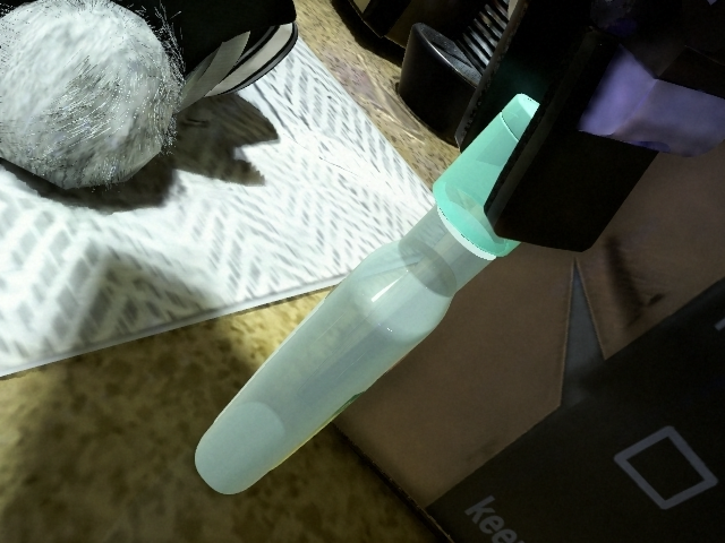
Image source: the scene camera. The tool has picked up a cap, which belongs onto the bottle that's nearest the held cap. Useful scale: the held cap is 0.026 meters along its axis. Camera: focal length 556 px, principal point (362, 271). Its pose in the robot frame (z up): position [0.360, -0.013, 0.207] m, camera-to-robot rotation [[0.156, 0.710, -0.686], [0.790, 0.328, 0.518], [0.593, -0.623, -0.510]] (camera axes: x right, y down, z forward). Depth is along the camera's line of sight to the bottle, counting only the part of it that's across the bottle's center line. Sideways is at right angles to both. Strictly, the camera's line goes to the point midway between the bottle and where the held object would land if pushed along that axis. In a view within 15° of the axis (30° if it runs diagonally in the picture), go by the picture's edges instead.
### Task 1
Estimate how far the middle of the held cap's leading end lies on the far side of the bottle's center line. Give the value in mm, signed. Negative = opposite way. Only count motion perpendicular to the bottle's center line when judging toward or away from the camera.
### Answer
2.1

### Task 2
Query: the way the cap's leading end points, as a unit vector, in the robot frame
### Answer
[0.00, 0.00, -1.00]

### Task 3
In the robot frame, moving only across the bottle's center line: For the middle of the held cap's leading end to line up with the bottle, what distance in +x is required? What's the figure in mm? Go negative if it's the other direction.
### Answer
2.3

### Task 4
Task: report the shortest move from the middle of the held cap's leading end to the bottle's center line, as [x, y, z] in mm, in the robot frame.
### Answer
[2.3, -0.5, 0.0]

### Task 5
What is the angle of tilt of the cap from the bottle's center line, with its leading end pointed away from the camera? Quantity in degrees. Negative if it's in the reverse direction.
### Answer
0

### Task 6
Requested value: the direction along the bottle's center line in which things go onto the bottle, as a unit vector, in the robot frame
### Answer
[0.00, 0.00, -1.00]

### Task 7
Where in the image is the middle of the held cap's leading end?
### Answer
(470, 218)

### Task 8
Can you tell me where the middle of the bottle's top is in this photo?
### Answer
(467, 228)

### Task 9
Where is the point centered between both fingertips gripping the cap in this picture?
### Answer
(514, 193)

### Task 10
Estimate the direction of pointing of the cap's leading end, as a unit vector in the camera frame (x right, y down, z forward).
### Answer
[-0.59, 0.62, 0.52]

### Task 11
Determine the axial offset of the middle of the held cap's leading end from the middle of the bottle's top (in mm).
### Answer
1.5

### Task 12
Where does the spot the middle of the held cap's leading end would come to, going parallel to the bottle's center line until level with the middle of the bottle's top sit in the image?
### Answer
(465, 222)

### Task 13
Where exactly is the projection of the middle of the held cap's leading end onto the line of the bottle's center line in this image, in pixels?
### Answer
(472, 224)

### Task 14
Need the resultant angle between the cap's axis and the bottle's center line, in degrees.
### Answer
0
